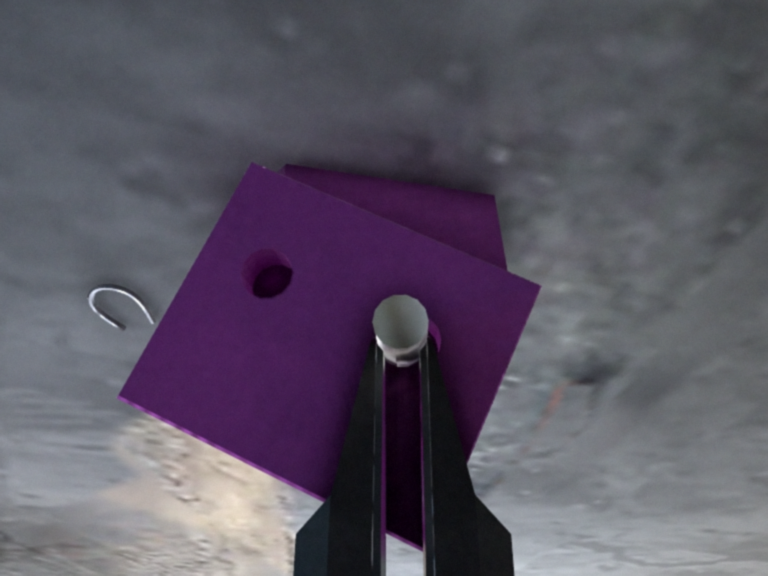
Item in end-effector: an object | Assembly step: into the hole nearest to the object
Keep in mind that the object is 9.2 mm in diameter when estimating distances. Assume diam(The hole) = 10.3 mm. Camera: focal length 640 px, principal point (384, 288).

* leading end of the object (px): (402, 342)
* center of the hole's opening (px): (414, 339)

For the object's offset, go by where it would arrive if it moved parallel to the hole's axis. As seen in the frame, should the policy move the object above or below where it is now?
Above
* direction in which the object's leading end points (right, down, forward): [0.04, 0.28, 0.96]
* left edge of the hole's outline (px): (386, 340)
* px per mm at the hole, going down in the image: 5.2

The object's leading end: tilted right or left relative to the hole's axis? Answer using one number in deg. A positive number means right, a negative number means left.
+1

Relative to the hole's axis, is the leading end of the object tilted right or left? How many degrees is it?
right, 1°
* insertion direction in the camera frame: [0.03, 0.27, 0.96]

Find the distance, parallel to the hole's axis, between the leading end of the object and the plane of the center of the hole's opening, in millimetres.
Hard to tell when looking along the axis: roughly 0 to 10 mm. A side view would settle it.
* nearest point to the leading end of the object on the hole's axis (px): (414, 338)
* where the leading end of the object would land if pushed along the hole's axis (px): (402, 344)
